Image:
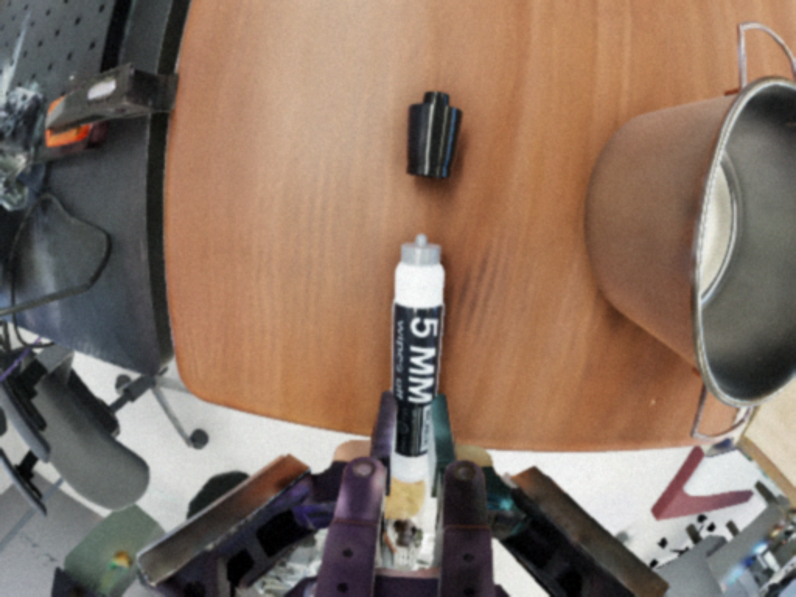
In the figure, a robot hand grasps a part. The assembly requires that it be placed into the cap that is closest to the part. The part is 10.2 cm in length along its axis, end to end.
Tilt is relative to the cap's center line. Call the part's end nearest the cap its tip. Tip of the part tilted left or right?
Left
